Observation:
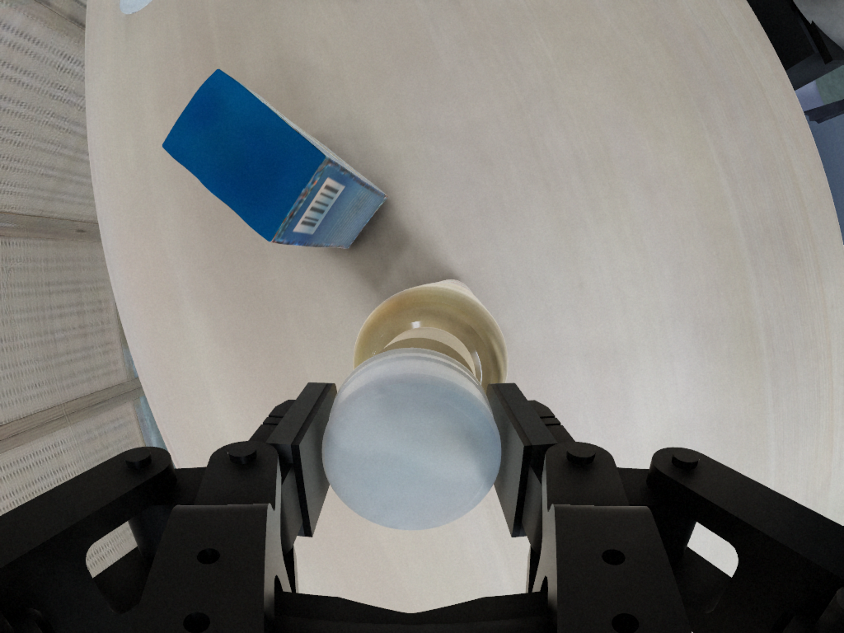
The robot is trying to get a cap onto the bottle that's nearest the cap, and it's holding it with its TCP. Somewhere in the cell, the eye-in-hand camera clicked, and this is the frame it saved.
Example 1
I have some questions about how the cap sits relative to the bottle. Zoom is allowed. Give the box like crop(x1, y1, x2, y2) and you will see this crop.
crop(280, 270, 520, 510)
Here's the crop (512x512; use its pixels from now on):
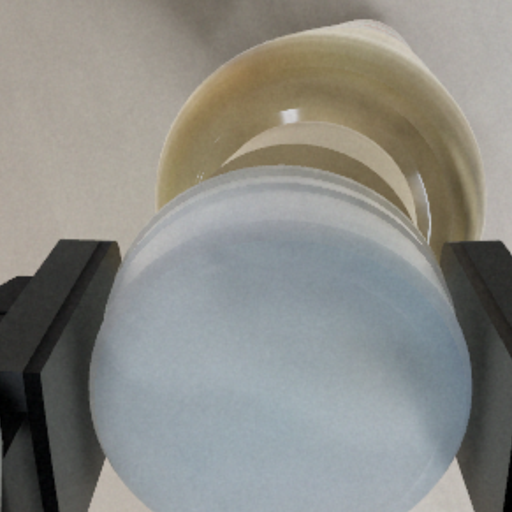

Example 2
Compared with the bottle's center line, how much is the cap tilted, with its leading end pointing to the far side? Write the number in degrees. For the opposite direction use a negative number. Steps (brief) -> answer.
Leading end at (279, 327)
20 mm back along its center line: (280, 412)
If it were straight, that would be at (255, 396)
The difference has a component of 8.6 px to the far side
At about 8.84 px/mm, that's 8.6 / 8.84 = 1.0 mm
Its tail end leans asin(1.0 / 20) = 3° that way, so its leading end points to the near side
Answer: -3

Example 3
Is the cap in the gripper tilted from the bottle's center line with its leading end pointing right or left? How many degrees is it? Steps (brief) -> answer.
Leading end at (279, 327)
20 mm back along its center line: (280, 412)
If it were straight, that would be at (255, 396)
The difference has a component of 29.2 px right
At about 10.03 px/mm, that's 29.2 / 10.03 = 2.9 mm
Its tail end leans asin(2.9 / 20) = 8° that way, so its leading end points left
Answer: left, 8 degrees

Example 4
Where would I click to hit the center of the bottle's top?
(295, 267)

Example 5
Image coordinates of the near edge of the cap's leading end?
(335, 172)

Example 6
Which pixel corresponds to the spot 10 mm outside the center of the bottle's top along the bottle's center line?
(288, 289)

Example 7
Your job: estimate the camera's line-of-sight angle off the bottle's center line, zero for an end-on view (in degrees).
17 degrees

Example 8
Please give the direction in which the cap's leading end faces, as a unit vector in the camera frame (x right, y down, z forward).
[-0.03, -0.19, 0.98]

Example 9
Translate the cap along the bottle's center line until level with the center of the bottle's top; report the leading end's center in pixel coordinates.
(295, 282)
